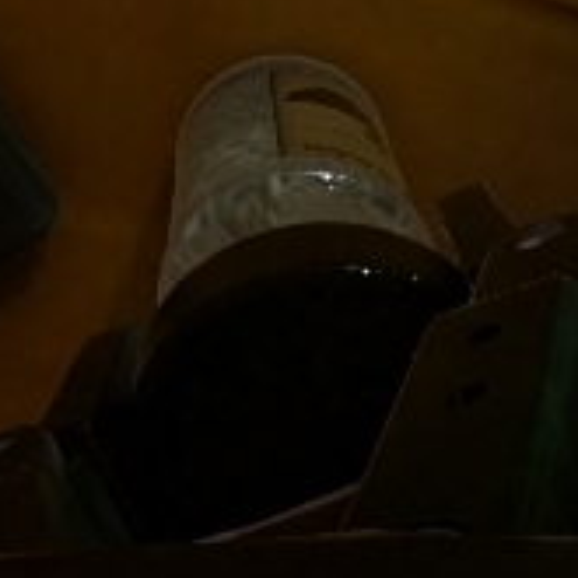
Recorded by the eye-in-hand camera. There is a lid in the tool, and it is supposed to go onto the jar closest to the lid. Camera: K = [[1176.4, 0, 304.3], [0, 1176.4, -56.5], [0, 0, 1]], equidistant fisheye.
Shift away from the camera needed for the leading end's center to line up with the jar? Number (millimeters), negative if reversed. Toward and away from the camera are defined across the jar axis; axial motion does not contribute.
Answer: 8
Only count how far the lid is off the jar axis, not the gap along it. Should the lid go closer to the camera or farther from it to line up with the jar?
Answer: Farther
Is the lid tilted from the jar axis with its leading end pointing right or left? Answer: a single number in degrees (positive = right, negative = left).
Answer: 1
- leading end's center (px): (322, 391)
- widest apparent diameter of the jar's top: 287 px
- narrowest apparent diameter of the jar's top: 251 px
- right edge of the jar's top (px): (445, 285)
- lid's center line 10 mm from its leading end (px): (327, 434)
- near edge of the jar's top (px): (283, 174)
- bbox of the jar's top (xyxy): [158, 174, 444, 427]
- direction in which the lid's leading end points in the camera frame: [-0.05, -0.14, 0.99]
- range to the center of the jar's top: 18.1 cm
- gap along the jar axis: 38 mm
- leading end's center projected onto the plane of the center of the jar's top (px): (302, 262)
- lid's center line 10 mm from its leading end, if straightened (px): (329, 435)
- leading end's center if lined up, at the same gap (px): (322, 443)
